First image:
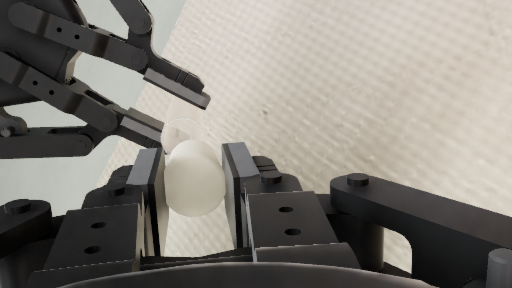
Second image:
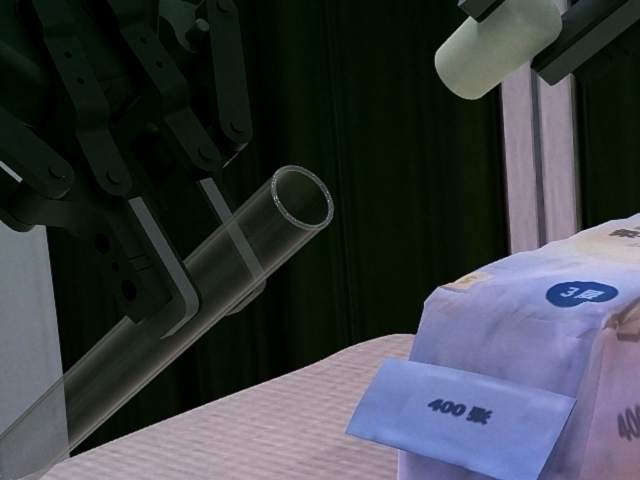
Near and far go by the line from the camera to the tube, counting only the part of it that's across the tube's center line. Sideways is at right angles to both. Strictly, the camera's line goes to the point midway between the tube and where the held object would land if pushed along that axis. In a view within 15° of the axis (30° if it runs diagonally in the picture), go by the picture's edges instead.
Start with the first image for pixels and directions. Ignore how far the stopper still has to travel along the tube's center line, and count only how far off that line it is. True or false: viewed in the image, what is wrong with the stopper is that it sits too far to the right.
True
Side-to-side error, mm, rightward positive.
5 mm
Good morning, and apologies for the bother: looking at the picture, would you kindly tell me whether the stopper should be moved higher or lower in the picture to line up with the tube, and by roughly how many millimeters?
Lower, by 6 mm
